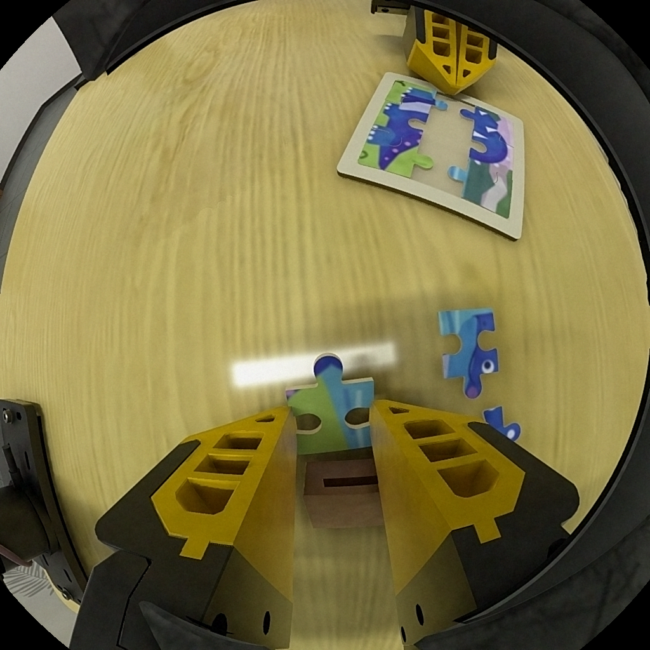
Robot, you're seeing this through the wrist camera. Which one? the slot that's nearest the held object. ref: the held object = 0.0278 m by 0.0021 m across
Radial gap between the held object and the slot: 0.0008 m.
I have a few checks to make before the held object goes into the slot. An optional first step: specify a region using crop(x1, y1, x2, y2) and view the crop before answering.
crop(200, 260, 450, 510)
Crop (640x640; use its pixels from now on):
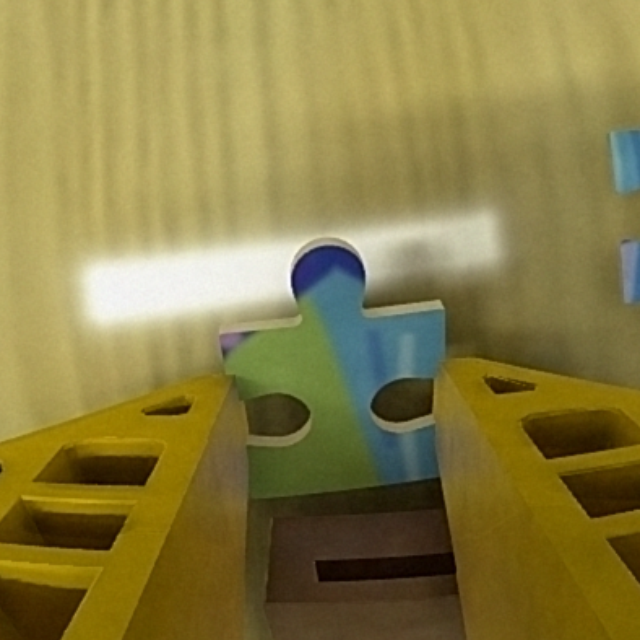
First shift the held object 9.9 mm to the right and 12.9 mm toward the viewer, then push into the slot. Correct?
No. Tilt the held object's back end 5° toward the viewer, pivoting on its leading end. Twist it 6° clockwise, as seen from its back end. Then make that move, and guide it straight in.
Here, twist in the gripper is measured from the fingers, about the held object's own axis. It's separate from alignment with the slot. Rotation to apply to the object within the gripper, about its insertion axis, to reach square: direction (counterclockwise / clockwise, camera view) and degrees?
clockwise, 3°
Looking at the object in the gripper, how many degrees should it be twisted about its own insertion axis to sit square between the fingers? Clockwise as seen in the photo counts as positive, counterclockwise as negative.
3°
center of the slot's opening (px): (423, 565)
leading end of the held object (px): (347, 484)
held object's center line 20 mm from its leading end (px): (337, 377)
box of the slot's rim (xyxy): [313, 544, 532, 582]
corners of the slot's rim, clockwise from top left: (314, 560), (528, 544), (532, 565), (313, 582)
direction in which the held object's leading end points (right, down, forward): [0.09, 0.93, 0.35]
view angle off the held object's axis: 44°
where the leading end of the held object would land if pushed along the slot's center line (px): (348, 498)
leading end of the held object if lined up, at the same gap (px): (423, 553)
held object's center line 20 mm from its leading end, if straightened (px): (336, 386)
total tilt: 5°
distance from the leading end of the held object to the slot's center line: 16.3 mm
